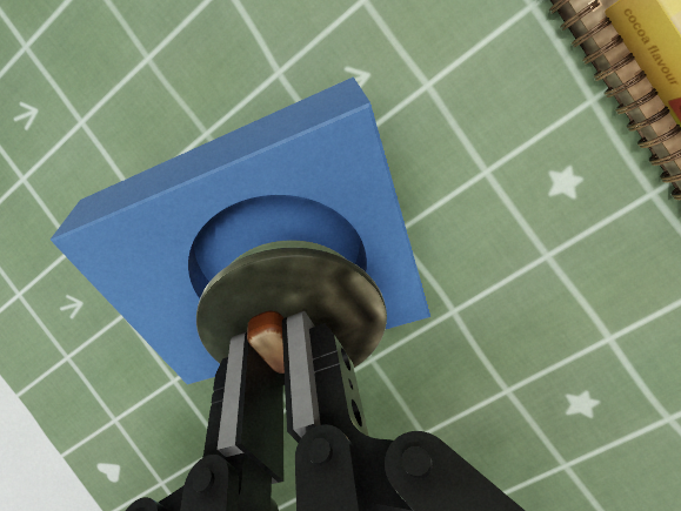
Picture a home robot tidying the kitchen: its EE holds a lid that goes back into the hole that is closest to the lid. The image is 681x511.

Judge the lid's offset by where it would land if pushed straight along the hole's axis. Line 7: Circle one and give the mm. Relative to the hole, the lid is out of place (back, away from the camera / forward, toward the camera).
Back, away from the camera, 2.7 mm

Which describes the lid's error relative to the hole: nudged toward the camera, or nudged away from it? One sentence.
It's nudged away from the camera.

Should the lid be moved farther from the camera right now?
No

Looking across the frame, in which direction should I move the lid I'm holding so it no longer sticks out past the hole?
To the left.

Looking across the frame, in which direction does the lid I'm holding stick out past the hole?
To the right.
